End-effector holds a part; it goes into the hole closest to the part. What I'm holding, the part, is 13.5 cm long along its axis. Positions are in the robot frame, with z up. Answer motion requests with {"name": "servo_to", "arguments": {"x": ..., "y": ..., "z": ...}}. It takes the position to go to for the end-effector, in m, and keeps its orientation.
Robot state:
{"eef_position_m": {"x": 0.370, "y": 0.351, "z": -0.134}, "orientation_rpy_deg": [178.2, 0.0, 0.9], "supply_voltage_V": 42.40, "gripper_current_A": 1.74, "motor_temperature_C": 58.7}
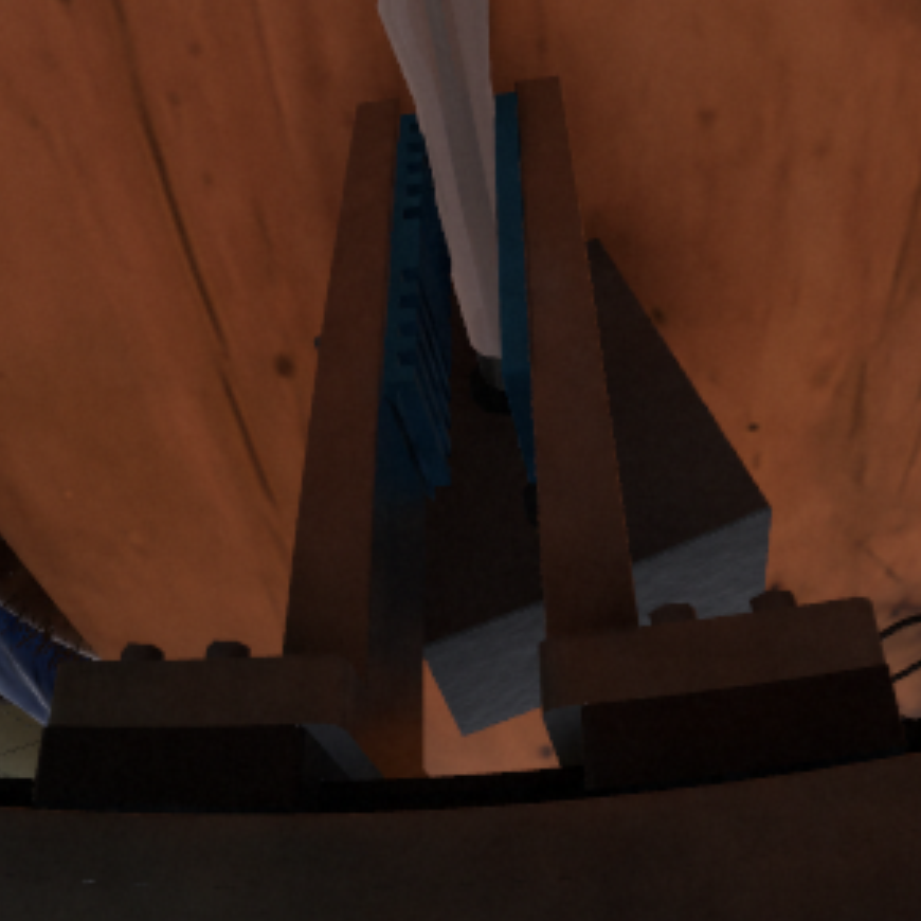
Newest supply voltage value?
42.40 V
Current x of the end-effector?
0.370
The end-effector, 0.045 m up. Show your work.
Now at {"x": 0.370, "y": 0.351, "z": -0.134}
Move by {"x": 0.000, "y": 0.000, "z": 0.045}
x: 0.370 + 0.000 = 0.370
y: 0.351 + 0.000 = 0.351
z: -0.134 + 0.045 = -0.089
=> {"name": "servo_to", "arguments": {"x": 0.370, "y": 0.351, "z": -0.089}}
